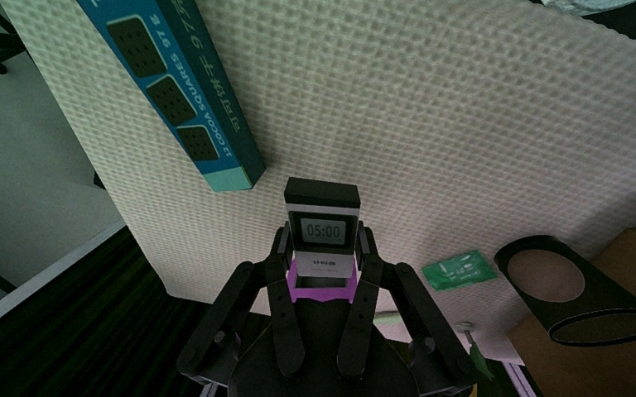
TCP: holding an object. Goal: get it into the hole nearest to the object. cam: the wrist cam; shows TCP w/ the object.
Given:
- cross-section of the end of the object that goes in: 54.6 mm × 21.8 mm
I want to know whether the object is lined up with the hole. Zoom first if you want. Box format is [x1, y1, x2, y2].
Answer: [230, 170, 430, 370]
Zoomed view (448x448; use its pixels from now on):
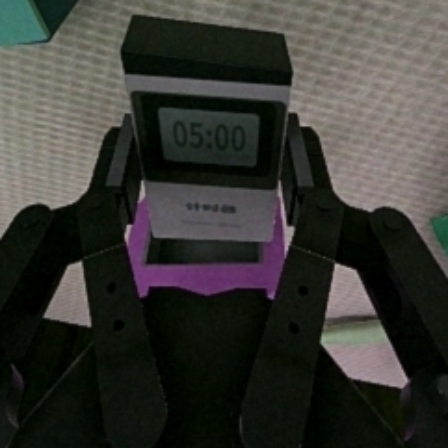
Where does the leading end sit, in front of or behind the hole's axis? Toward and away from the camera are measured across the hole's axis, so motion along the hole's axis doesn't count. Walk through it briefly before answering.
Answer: Leading end at [212, 218], hole at [202, 240]
Gap along the axis ≈ 28.1 mm
Pushed straight in, it lands at [222, 252]
Its miss has a component of 18.1 px toward the viewer
Scale that way ≈ 1.75 px/mm
Offset = 18.1 / 1.75 = 10.3 mm
=> In front
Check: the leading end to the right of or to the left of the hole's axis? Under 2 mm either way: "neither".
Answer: Right
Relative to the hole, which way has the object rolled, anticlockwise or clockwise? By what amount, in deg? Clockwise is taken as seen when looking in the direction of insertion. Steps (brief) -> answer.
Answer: Across its leading end, its midline runs from [155, 216] to [269, 221]
Matched to the hole, that would run from [156, 214] to [269, 223]
So it's rolled about 2° anticlockwise
=> Anticlockwise, 2°
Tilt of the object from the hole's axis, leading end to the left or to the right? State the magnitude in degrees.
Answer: Left, 11°
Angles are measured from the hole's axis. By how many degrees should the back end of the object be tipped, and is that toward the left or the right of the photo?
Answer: 11°, toward the left.
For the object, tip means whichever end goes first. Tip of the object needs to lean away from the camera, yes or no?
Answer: No
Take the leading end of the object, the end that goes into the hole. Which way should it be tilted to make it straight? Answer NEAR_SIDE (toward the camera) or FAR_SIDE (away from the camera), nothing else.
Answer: NEAR_SIDE
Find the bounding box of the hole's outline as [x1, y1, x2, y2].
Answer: [145, 216, 258, 264]
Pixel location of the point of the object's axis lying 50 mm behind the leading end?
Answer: [215, 146]
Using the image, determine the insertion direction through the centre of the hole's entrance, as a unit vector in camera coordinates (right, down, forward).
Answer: [0.20, 0.81, 0.55]
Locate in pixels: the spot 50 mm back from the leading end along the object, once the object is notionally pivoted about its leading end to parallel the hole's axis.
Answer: [190, 144]
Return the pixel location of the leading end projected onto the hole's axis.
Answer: [191, 207]
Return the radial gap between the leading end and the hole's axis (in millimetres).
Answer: 13.1 mm
